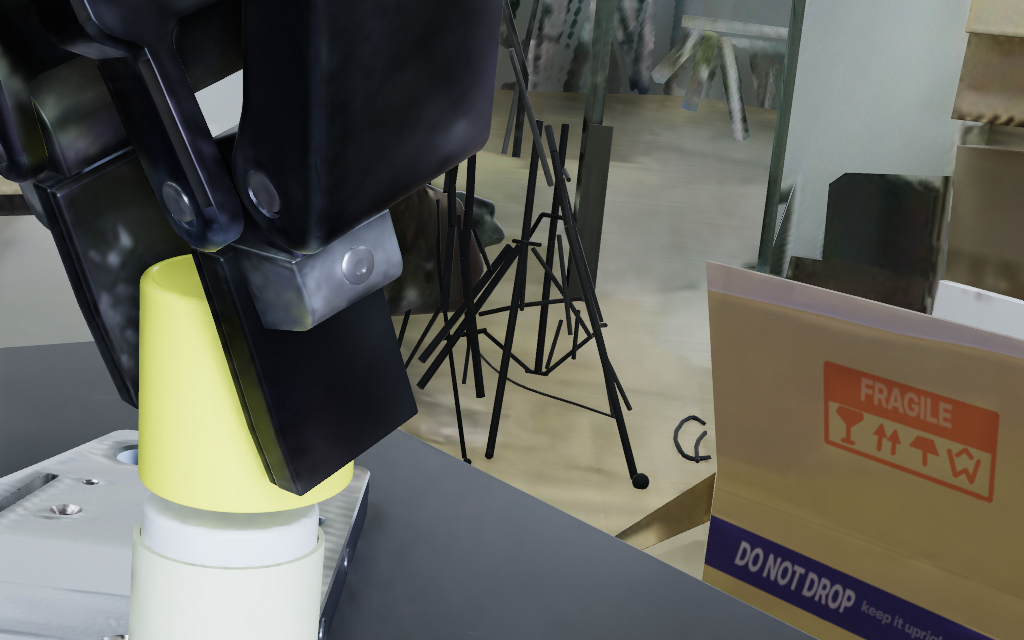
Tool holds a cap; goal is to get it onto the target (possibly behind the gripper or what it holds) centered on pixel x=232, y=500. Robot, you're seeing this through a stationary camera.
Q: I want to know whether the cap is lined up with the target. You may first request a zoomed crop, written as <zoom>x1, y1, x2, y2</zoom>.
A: <zoom>20, 230, 430, 640</zoom>
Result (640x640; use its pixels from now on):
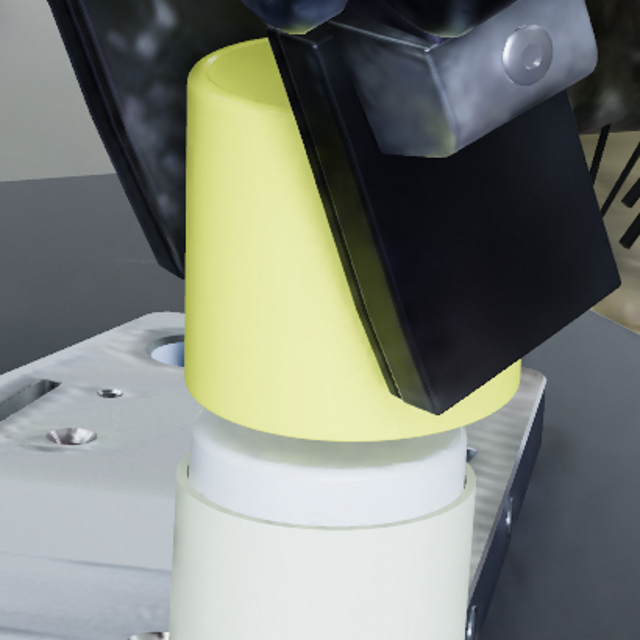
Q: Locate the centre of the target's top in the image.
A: x=331, y=422
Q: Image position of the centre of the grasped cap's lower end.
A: x=354, y=376
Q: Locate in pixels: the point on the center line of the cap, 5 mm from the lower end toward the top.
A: x=355, y=325
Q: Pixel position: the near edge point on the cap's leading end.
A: x=351, y=442
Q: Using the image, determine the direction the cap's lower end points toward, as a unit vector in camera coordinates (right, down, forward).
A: [-0.07, 0.96, 0.28]
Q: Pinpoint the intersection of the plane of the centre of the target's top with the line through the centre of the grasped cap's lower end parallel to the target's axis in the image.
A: x=351, y=414
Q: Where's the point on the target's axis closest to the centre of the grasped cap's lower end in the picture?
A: x=333, y=383
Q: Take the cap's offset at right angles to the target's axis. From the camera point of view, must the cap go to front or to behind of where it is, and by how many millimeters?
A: To front, 2.4 mm
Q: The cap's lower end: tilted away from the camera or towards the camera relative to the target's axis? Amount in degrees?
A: 3 deg away
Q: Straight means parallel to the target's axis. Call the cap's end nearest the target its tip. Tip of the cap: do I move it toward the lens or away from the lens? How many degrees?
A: Toward the lens, 3°
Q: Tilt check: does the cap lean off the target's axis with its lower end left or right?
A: Right
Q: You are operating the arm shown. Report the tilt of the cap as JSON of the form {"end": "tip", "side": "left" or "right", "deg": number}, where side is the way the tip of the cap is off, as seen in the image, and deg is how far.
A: {"end": "tip", "side": "right", "deg": 2}
